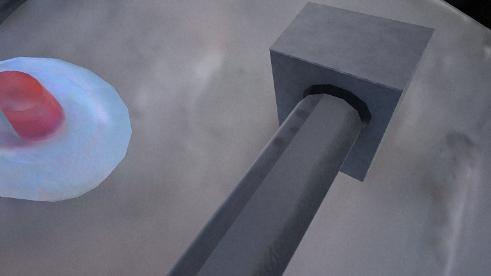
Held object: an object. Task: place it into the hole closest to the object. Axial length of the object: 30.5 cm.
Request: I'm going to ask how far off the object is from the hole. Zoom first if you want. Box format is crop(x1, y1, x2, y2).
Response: crop(180, 36, 420, 276)
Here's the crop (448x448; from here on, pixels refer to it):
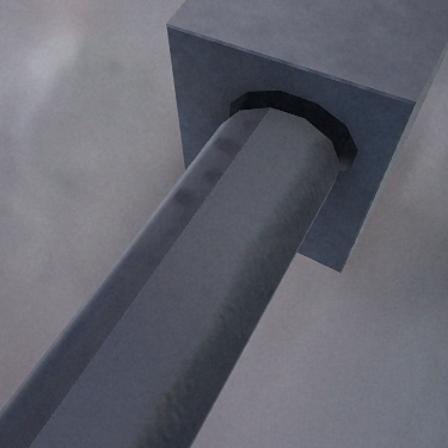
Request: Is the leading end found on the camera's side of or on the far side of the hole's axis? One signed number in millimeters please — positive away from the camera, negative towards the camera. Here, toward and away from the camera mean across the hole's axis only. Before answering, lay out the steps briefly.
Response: Leading end at (275, 154), hole at (288, 135)
Gap along the axis ≈ 5.7 mm
Pushed straight in, it lands at (284, 141)
Its miss has a component of 7.3 px away from the camera
Scale that way ≈ 1.95 px/mm
Offset = 7.3 / 1.95 = 3.7 mm
So: +3.7
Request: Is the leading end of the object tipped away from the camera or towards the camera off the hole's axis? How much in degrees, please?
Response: away, 11 degrees
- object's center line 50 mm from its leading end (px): (199, 274)
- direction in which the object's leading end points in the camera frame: [0.54, -0.65, 0.53]
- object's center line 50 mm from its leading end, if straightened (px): (191, 287)
